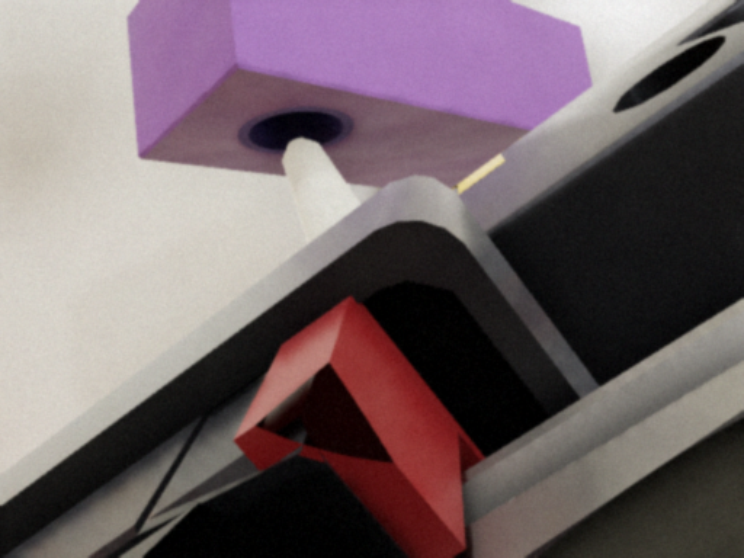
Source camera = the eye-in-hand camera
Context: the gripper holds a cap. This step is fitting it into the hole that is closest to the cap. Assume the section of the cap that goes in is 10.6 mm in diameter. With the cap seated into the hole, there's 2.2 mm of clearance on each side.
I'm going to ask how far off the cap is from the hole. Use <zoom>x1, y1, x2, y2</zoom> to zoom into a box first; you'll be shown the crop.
<zoom>200, 70, 400, 270</zoom>
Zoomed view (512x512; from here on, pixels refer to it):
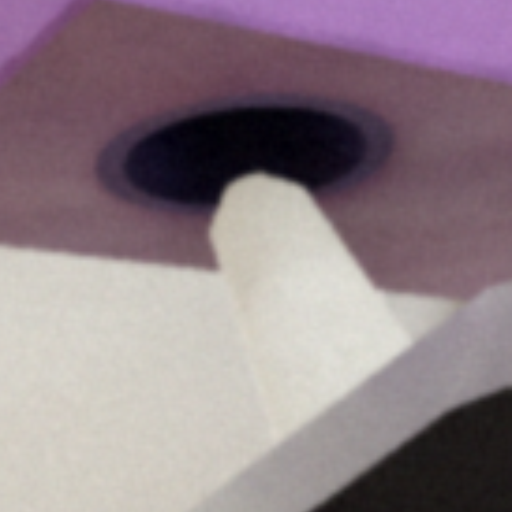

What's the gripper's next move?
Swing the cap's rear end 18° to the left and 4° away from the viewer, pivoting on its leading end. Then guide it straight in.
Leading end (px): [245, 187]
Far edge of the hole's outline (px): [251, 203]
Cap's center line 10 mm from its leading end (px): [312, 323]
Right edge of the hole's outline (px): [367, 145]
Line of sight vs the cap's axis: 65°
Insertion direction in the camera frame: [-0.14, -0.97, 0.20]
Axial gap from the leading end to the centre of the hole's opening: 0.0020 m
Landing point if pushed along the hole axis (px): [241, 157]
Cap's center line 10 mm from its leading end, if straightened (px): [264, 340]
